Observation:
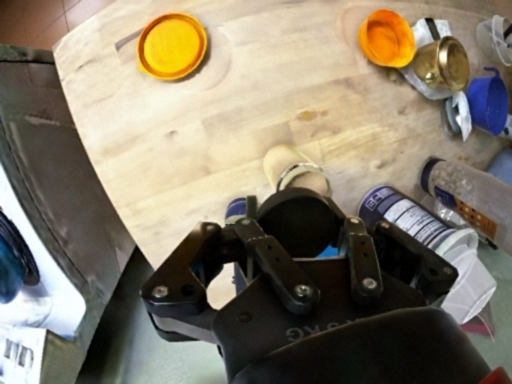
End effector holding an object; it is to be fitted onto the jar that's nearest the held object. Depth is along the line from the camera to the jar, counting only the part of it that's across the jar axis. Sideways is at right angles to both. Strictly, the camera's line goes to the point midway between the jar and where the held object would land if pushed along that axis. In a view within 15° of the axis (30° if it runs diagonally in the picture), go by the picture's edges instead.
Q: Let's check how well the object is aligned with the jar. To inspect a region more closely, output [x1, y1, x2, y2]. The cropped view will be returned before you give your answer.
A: [190, 140, 360, 310]
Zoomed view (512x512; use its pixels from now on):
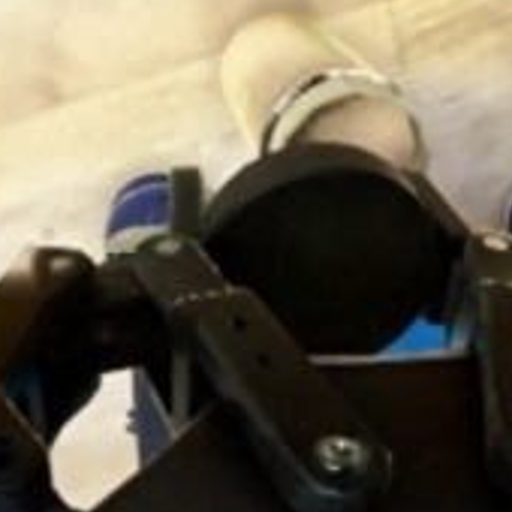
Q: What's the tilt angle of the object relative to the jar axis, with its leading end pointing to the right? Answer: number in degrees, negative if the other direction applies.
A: 4
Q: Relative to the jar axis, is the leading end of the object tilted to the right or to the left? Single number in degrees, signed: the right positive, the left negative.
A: 4
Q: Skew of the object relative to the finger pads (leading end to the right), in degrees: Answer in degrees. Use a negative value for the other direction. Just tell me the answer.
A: 1
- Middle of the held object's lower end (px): (312,248)
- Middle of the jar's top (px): (354,166)
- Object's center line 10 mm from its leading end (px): (320,274)
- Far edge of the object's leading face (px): (360,324)
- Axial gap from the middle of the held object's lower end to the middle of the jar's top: 38.3 mm
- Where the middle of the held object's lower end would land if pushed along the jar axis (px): (277,174)
